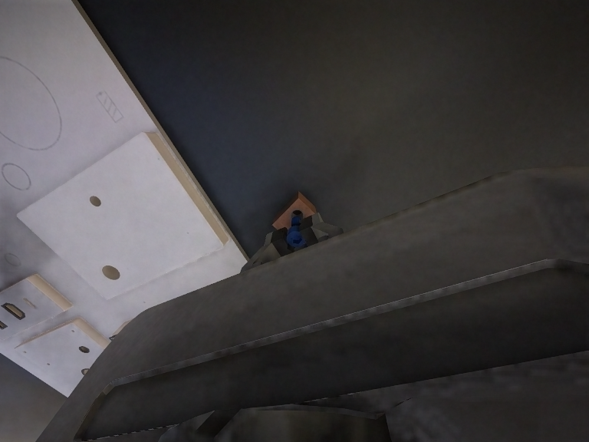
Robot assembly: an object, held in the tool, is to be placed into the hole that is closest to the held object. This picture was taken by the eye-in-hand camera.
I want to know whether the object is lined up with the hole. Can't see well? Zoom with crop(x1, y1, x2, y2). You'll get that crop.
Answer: crop(230, 170, 330, 270)
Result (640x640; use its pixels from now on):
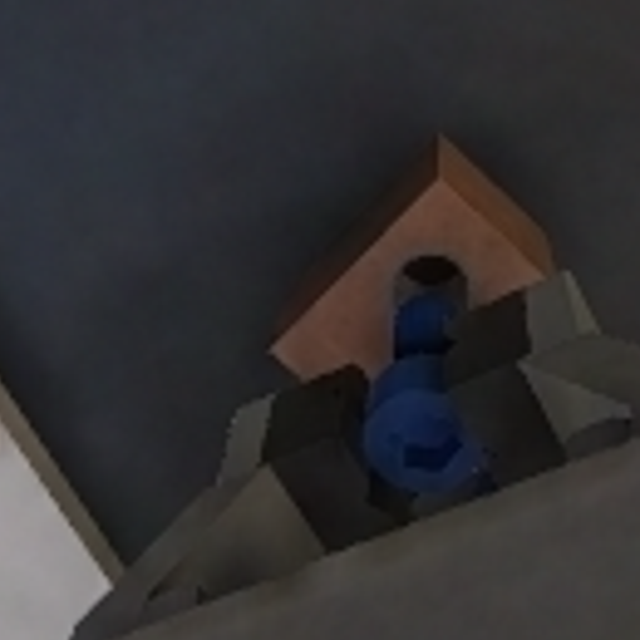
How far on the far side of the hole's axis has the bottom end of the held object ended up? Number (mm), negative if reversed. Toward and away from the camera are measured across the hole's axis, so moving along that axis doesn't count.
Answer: 3.3
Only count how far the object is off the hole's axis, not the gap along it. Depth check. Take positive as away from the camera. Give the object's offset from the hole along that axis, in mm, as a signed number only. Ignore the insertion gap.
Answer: +3.3
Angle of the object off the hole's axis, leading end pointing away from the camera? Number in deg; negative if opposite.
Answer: -6
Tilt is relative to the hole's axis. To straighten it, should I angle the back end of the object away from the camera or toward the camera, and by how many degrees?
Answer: Toward the camera, 6 degrees
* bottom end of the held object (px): [427, 322]
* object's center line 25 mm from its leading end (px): [421, 429]
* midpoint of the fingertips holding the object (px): [430, 381]
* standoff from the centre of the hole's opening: 1.7 mm
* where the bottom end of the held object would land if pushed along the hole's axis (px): [428, 317]
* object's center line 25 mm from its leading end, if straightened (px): [423, 407]
